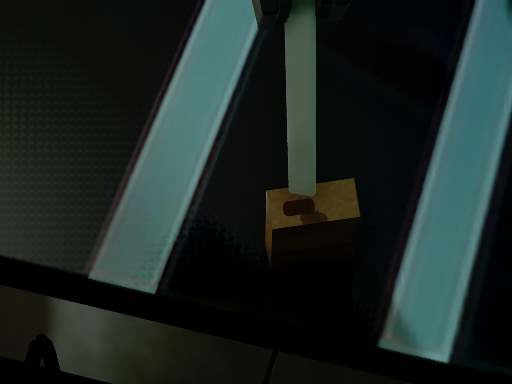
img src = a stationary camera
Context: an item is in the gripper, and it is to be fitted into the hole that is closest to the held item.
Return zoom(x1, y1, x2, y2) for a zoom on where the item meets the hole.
zoom(240, 140, 350, 250)
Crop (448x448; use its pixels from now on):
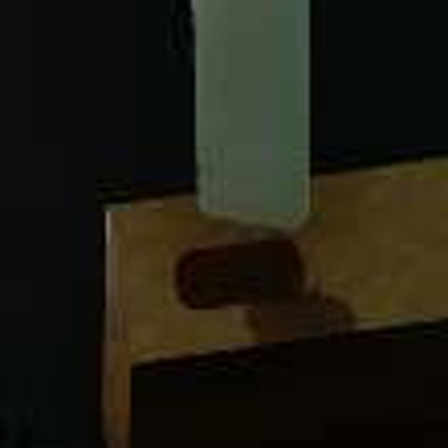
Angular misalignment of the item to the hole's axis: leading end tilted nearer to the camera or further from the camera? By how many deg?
15° nearer
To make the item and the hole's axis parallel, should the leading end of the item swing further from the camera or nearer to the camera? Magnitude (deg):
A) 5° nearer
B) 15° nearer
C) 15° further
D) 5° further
C
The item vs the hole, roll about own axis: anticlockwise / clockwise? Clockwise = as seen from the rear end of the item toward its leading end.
Clockwise
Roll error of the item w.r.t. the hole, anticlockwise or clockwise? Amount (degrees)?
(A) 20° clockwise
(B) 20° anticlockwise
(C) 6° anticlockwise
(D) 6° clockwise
A
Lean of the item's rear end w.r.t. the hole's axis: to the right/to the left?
Left
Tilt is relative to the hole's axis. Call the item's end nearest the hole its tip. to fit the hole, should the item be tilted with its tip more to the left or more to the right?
left
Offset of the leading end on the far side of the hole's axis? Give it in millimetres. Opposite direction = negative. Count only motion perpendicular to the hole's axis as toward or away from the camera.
+4.3
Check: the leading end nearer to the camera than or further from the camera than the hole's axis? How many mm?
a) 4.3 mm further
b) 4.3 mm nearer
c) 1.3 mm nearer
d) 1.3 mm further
a
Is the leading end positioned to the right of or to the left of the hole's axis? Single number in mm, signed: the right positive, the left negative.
+0.5
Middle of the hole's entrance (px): [239, 274]
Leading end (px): [253, 205]
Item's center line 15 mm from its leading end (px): [252, 97]
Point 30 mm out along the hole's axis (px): [250, 162]
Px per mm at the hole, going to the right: 13.8
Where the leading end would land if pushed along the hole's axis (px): [252, 217]
